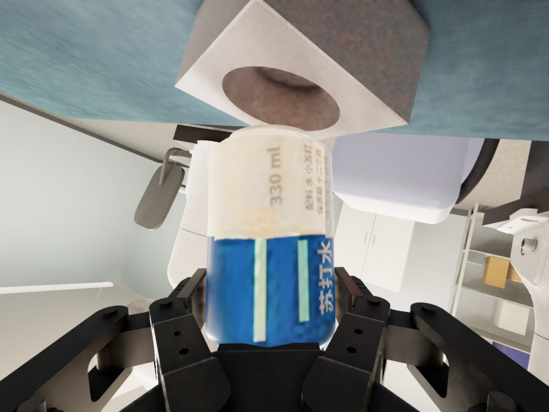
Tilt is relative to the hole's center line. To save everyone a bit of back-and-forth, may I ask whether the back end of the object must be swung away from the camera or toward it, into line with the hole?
Away
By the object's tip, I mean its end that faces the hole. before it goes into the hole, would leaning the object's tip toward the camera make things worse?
no
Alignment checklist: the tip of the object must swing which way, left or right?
right
